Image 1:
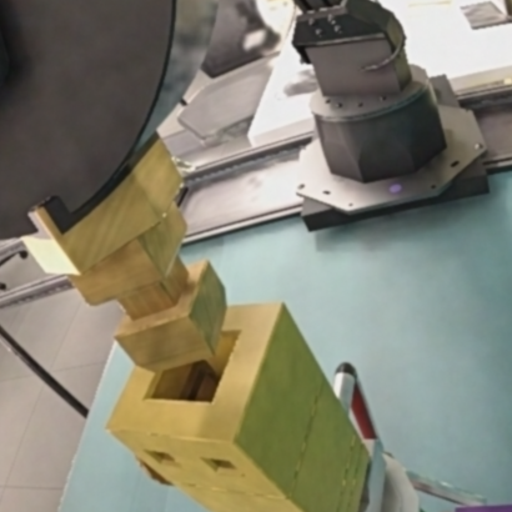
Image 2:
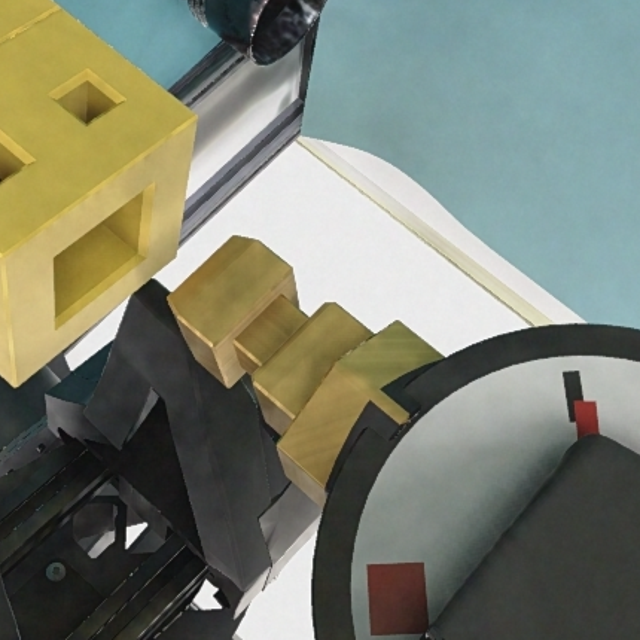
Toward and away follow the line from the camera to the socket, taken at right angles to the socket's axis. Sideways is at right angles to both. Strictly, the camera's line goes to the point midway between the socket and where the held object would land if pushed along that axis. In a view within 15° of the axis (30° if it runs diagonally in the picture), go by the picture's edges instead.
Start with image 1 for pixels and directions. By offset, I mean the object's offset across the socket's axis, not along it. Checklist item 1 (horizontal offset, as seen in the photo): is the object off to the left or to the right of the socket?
Right
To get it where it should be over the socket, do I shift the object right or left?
left
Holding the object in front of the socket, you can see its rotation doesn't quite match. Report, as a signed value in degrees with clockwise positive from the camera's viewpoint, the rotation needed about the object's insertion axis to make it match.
+15 degrees
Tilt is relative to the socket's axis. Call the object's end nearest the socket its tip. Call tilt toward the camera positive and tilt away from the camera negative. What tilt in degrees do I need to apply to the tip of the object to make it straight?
-7°
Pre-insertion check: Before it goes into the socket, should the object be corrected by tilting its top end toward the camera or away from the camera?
Its top end should be tilted 7° toward the camera.
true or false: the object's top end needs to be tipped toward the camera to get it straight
true
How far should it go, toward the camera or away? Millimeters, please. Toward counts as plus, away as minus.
-6.7 mm
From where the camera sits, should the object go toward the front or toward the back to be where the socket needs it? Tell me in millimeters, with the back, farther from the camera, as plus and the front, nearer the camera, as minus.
+6.7 mm
